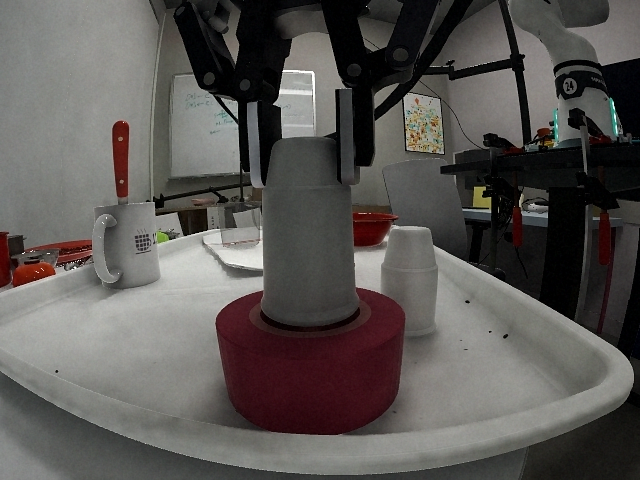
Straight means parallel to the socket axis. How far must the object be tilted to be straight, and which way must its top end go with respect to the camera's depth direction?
4 degrees, top end away from the camera
